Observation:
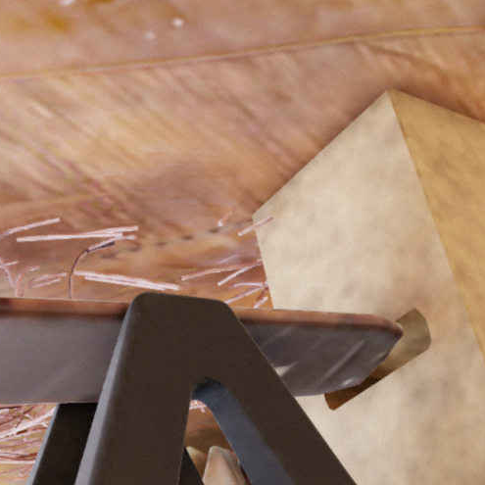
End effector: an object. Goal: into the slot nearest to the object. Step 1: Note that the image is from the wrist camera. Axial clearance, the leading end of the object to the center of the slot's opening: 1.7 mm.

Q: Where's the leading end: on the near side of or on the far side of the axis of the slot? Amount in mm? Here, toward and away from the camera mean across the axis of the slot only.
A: Near side, 3.4 mm

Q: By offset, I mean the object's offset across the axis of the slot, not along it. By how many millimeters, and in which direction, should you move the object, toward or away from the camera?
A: 3.4 mm away from the camera

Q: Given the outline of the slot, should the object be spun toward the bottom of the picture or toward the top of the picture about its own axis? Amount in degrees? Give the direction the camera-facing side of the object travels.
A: Down, 6°

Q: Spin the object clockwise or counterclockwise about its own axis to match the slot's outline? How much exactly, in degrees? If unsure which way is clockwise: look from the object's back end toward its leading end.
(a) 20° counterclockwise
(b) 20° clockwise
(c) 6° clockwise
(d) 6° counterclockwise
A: c

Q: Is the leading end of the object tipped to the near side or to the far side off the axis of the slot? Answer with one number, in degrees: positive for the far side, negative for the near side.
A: -3

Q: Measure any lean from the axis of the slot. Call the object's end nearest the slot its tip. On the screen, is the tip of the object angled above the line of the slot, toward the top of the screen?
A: Yes

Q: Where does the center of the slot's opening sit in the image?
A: [372, 360]

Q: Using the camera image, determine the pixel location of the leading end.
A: [379, 357]

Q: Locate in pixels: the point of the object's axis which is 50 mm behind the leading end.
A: [123, 355]

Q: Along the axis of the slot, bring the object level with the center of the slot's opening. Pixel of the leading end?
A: [386, 358]

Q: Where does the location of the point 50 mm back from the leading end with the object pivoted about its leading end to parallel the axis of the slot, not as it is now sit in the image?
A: [135, 323]
